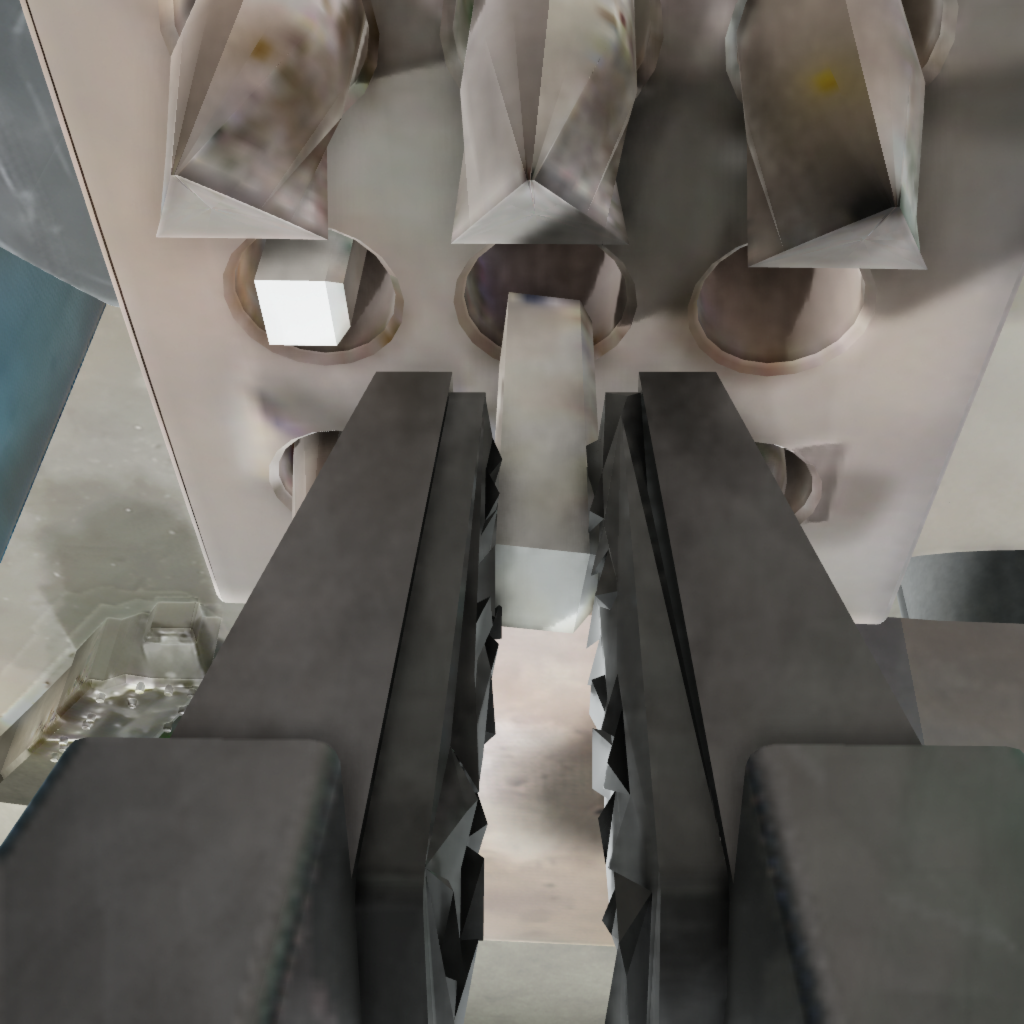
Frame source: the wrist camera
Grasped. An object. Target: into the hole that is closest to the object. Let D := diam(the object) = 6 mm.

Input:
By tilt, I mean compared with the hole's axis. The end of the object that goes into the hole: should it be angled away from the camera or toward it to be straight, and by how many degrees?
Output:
Toward the camera, 10°

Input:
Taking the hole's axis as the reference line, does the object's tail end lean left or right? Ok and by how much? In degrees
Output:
1° right

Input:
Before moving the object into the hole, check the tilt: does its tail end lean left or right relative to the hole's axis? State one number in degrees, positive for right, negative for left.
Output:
1

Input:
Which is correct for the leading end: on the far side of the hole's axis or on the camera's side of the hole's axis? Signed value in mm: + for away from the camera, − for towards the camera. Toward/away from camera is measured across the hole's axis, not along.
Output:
0.5

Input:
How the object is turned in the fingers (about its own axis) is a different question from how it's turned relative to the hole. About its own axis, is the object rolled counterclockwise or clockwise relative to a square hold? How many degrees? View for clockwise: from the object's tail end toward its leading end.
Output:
7° clockwise
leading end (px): (545, 333)
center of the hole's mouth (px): (545, 304)
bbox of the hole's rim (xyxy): [463, 236, 627, 365]
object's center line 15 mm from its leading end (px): (545, 460)
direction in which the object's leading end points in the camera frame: [0.02, -0.64, 0.77]
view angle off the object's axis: 31°
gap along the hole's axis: 2.6 mm
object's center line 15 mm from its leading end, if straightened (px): (537, 491)
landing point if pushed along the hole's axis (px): (547, 309)
